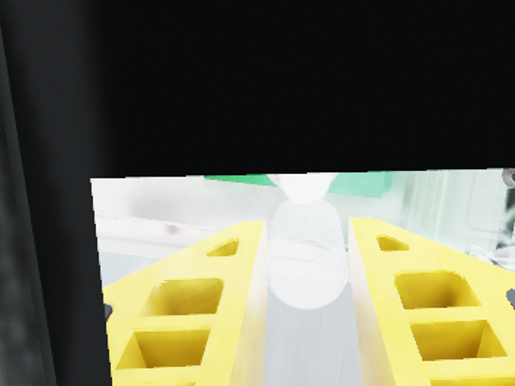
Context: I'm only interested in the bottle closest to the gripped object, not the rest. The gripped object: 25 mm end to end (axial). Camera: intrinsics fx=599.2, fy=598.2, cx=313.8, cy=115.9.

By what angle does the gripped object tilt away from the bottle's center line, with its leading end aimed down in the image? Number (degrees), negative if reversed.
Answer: -3
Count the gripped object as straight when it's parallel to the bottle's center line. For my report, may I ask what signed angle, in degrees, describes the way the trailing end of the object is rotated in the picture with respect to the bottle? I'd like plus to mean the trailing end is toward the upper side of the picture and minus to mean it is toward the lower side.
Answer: -3°
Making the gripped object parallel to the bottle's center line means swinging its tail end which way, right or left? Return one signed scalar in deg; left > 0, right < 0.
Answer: 0
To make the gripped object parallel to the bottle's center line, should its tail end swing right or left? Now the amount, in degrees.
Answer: 0 deg
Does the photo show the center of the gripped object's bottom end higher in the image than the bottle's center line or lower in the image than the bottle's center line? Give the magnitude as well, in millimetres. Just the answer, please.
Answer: lower, 8 mm
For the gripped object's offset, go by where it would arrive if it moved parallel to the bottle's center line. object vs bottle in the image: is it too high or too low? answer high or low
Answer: low
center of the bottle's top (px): (305, 181)
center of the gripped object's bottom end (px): (305, 228)
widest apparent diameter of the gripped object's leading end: 71 px
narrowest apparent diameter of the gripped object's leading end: 67 px
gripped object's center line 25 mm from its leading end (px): (306, 274)
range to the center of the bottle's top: 15.4 cm
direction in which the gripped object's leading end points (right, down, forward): [-0.02, -0.16, 0.99]
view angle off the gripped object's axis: 20 deg
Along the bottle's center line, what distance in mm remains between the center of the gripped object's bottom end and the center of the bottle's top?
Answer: Hard to tell from nearly end-on: probably 7 to 23 mm. A side view would settle it.
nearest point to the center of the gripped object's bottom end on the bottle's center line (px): (305, 196)
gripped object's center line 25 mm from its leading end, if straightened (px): (307, 268)
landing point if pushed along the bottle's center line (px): (305, 211)
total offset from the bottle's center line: 8 mm
